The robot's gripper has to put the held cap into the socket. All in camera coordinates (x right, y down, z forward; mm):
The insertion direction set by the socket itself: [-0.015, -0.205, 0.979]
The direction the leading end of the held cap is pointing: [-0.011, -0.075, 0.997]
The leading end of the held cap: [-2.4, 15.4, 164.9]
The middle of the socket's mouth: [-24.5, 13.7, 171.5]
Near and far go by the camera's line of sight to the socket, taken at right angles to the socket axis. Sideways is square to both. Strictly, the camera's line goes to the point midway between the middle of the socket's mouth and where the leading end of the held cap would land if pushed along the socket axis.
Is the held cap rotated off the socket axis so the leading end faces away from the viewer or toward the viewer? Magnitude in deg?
away, 7 degrees

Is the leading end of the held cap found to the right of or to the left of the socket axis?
right

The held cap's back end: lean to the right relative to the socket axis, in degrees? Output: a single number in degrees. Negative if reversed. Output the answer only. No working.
-2
